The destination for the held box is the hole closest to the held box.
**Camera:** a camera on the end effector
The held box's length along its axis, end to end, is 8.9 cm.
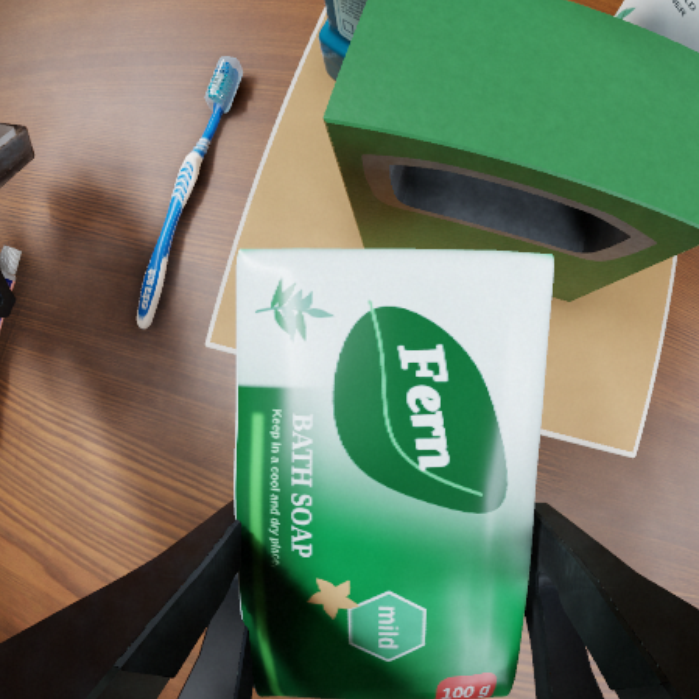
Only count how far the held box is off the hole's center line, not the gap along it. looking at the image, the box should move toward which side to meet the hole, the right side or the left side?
the right side
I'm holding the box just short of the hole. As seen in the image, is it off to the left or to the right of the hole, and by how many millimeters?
To the left, 20.4 mm
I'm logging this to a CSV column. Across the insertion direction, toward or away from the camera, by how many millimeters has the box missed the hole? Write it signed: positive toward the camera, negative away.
19.8
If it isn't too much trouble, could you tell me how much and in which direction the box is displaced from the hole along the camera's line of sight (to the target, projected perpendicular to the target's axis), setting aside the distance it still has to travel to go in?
19.8 mm toward the camera
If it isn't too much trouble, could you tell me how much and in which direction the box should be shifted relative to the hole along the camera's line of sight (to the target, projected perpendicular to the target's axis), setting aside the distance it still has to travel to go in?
19.8 mm away from the camera
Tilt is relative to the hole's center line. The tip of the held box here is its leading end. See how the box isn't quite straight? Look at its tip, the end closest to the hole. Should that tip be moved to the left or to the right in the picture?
Right
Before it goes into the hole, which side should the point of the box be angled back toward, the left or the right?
It should be angled back toward the right.
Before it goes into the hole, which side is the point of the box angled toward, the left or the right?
It's angled toward the left.
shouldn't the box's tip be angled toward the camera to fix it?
no
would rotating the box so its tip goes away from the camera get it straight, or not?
yes
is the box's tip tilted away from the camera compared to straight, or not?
no
